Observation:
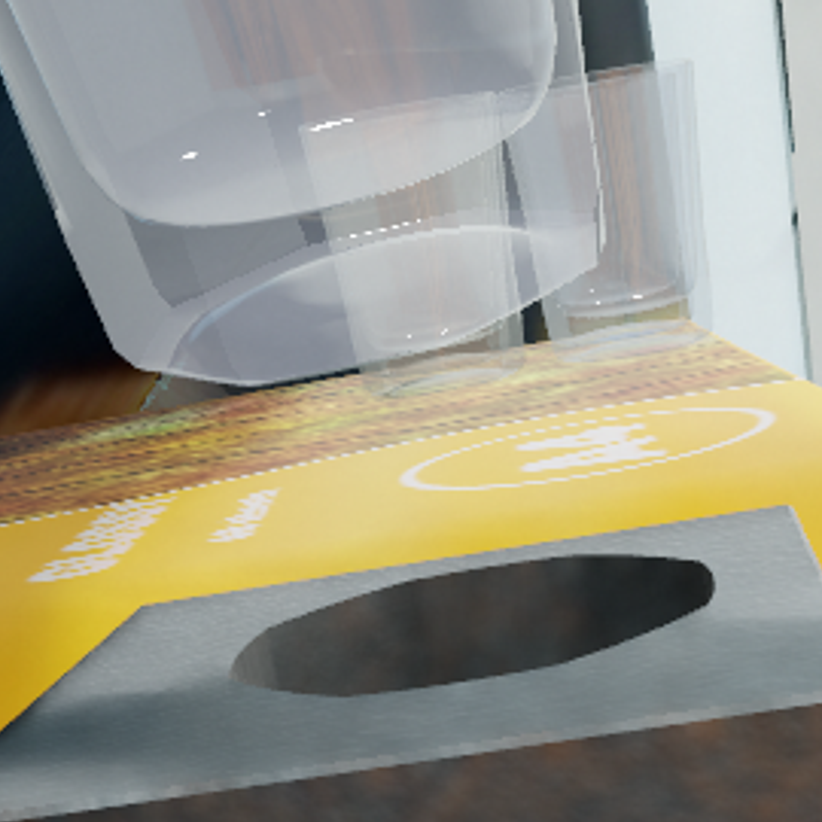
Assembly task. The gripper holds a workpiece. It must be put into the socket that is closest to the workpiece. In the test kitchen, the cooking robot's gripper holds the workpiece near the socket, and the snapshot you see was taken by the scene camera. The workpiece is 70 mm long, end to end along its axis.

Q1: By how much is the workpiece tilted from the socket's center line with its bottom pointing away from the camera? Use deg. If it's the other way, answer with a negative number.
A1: +13
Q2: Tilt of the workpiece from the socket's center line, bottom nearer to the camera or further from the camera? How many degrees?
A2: further, 13°
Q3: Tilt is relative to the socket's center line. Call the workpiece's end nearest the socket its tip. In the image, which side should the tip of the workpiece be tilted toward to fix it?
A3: Left
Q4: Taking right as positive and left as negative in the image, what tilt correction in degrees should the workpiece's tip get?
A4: -5°
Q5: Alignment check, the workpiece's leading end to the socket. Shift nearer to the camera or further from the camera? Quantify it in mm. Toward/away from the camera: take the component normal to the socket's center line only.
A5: further, 7 mm
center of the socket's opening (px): x=473, y=617
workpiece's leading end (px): x=374, y=297
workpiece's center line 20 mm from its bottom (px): x=306, y=52
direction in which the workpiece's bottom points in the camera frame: [0.22, 0.84, 0.50]
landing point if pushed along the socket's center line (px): x=440, y=641
